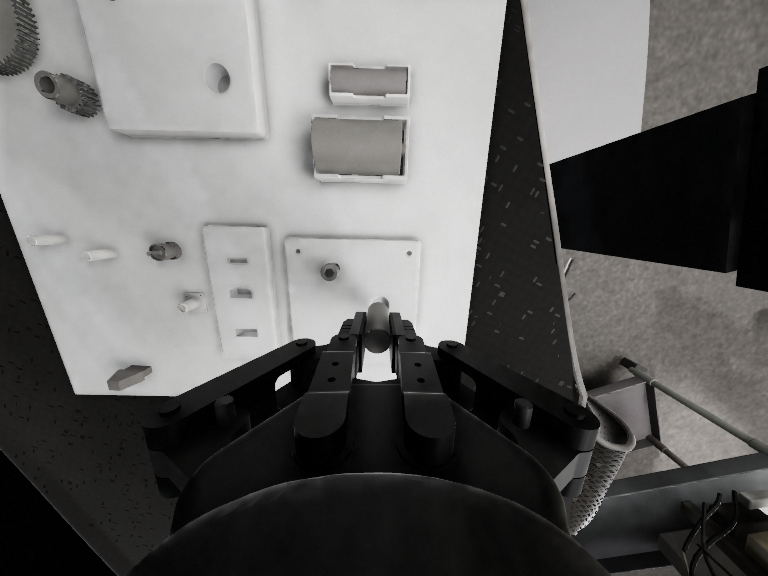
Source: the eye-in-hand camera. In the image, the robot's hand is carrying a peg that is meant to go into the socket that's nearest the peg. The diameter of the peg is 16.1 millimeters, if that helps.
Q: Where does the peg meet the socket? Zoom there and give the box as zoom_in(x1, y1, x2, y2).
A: zoom_in(320, 270, 420, 370)
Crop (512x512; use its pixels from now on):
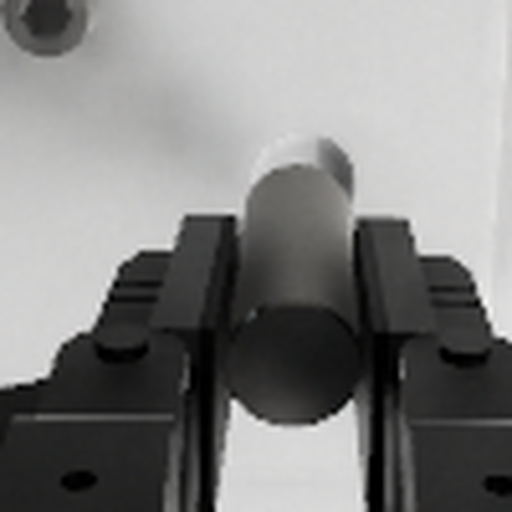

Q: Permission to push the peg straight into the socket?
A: No. Move the peg 0.7 mm right and 2.3 mm away from the camera. Then slide it straight in.

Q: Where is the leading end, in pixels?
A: x=297, y=213

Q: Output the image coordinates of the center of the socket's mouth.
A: x=303, y=182

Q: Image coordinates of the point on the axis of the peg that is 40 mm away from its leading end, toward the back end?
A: x=294, y=330

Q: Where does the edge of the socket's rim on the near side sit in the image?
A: x=306, y=133

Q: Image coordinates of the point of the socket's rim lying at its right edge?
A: x=354, y=186

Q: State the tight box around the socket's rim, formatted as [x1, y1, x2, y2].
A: [252, 134, 354, 230]

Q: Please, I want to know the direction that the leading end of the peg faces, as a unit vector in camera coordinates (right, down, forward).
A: [-0.01, -0.26, 0.97]

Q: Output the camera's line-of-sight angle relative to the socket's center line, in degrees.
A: 20 degrees

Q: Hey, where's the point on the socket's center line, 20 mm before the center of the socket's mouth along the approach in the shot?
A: x=300, y=226

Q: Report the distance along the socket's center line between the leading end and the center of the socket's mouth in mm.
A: Hard to tell from this far: probably 2 to 24 mm. A closer look would settle it.

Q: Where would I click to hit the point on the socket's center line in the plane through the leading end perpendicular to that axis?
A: x=300, y=228

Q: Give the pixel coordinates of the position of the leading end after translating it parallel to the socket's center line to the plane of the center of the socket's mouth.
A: x=300, y=169

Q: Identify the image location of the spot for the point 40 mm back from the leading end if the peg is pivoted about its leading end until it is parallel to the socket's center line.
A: x=288, y=332
